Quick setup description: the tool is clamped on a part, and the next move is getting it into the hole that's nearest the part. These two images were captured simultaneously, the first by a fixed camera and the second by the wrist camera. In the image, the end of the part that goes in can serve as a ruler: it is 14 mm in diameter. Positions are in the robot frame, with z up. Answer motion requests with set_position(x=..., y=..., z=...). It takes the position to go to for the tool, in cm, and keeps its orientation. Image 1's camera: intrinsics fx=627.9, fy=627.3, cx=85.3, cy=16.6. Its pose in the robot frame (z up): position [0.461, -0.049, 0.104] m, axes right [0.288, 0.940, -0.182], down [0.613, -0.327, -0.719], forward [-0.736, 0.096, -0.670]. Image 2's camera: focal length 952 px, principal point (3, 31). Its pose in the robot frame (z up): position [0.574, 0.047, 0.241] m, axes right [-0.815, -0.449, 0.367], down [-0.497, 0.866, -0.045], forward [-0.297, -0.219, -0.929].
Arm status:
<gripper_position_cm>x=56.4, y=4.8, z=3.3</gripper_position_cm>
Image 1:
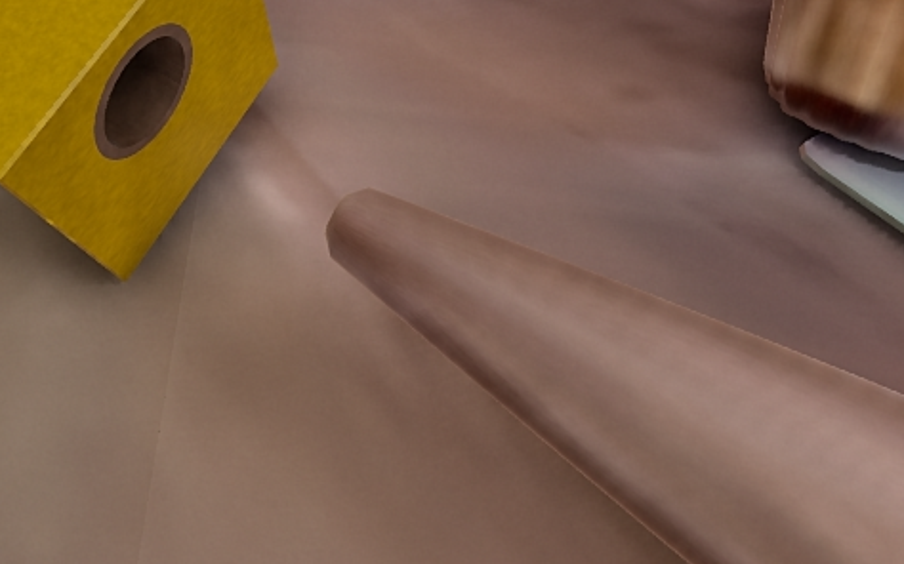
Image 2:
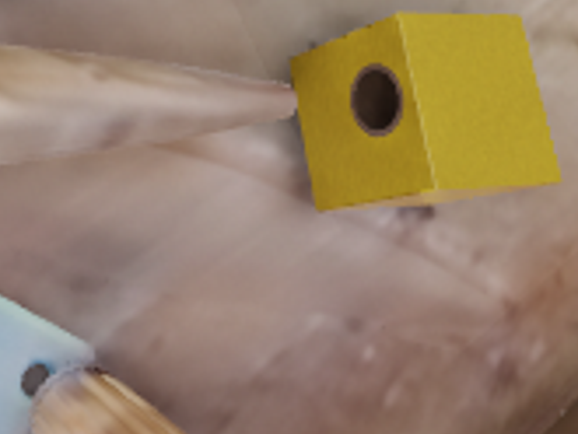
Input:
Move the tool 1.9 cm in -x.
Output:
set_position(x=54.5, y=4.8, z=3.3)
